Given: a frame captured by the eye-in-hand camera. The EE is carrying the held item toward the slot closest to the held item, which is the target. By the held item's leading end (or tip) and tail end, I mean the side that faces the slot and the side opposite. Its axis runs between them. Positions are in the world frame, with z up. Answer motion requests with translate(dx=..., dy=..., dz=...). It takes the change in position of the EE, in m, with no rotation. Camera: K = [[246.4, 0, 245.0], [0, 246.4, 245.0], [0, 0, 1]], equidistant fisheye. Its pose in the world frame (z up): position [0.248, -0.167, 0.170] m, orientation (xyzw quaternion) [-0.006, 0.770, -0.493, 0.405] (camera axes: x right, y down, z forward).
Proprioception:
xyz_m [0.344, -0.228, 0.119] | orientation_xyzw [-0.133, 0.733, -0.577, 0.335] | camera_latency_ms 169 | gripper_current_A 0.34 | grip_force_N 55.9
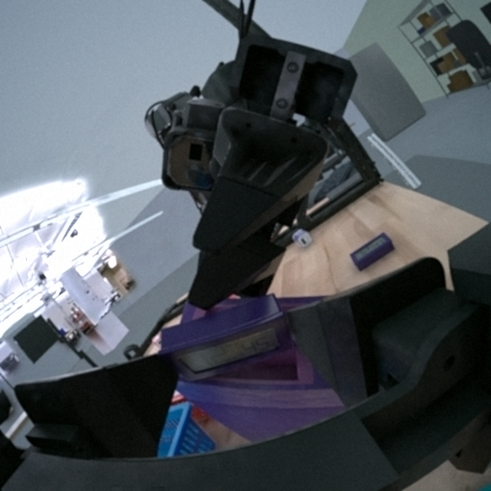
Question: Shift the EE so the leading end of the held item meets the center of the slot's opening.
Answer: translate(dx=0.002, dy=0.001, dz=-0.007)

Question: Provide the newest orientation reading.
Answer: [-0.133, 0.733, -0.577, 0.335]
